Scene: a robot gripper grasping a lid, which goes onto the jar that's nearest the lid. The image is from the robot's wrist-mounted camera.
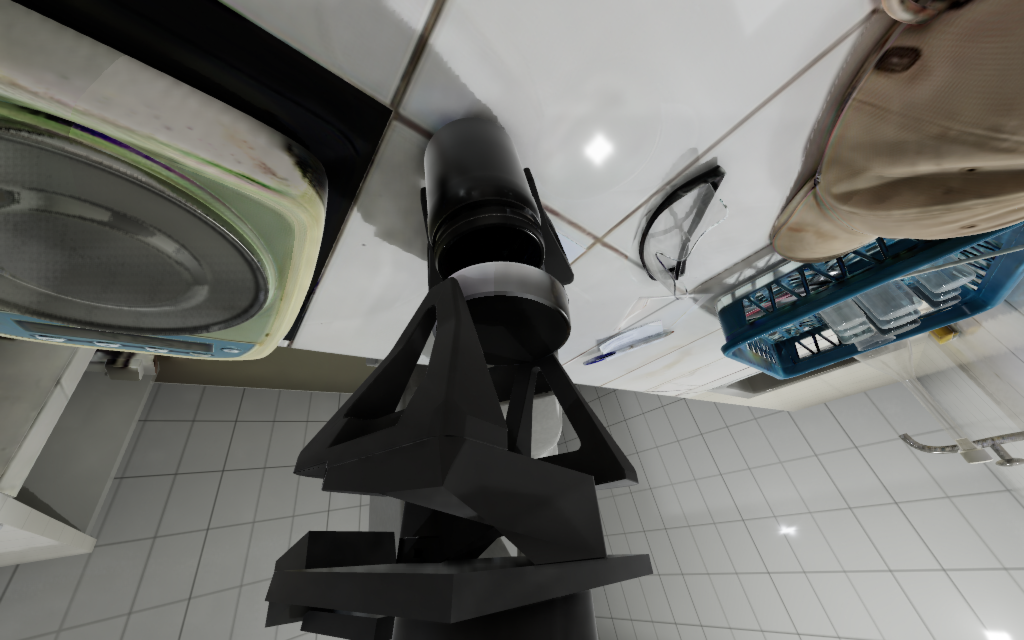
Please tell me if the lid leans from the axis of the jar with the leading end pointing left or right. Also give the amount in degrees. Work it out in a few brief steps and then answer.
Leading end at (502, 307)
10 mm back along its center line: (501, 324)
If it were straight, that would be at (505, 324)
The difference has a component of 3.6 px left
At about 2.07 px/mm, that's 3.6 / 2.07 = 1.7 mm
Its tail end leans asin(1.7 / 10) = 10° that way, so its leading end points right
So: 10° right
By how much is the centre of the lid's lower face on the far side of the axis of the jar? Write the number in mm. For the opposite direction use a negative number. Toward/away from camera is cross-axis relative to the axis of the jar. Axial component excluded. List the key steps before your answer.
Leading end at (502, 307), jar at (492, 265)
Gap along the axis ≈ 26.1 mm
Pushed straight on, it lands at (493, 268)
Its miss has a component of 3.2 px farther from the camera
Scale that way ≈ 1.23 px/mm
Offset = 3.2 / 1.23 = 2.6 mm
So: +2.6
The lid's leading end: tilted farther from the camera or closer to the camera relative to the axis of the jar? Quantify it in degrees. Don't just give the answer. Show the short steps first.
If it were straight, the lid would be seen about 57° from end-on
It's seen about 53° from end-on
Its tail end leans 57 - 53 = 4° closer to the camera, so its leading end points farther from the camera
So: 4° farther
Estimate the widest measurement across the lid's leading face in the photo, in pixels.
132
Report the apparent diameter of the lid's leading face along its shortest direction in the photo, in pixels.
80
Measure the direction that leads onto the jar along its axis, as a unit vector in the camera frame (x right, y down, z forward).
[-0.19, -0.84, 0.51]
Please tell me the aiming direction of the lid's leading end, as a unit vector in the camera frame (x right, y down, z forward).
[-0.01, -0.82, 0.57]
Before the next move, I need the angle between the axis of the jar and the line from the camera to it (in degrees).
49
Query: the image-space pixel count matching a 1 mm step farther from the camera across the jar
1.2
